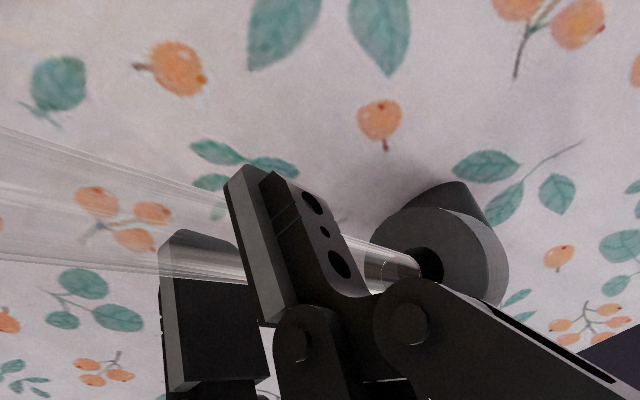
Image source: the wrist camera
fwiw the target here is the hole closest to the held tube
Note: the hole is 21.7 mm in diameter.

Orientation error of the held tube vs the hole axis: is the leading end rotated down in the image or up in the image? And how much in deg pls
Down, 8°

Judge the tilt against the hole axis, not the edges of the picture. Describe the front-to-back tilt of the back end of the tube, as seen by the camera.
Leaning toward the camera

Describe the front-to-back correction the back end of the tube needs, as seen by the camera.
Leaning away from the camera

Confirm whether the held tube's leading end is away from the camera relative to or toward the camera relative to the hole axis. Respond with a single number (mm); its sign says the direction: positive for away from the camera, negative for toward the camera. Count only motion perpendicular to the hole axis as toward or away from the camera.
+5.6

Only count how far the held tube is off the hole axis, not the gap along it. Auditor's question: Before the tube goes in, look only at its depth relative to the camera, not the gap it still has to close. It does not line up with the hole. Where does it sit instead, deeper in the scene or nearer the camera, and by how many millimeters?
Deeper in the scene, 5.6 mm
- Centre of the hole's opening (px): (419, 270)
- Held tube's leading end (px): (400, 276)
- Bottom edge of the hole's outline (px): (423, 295)
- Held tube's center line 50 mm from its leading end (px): (336, 263)
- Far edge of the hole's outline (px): (397, 273)
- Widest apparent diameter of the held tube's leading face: 46 px
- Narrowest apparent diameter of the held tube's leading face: 42 px
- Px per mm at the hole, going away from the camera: 2.1
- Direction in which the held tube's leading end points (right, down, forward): [0.58, 0.24, 0.78]
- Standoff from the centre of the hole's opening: 8.5 mm
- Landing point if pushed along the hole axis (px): (408, 275)
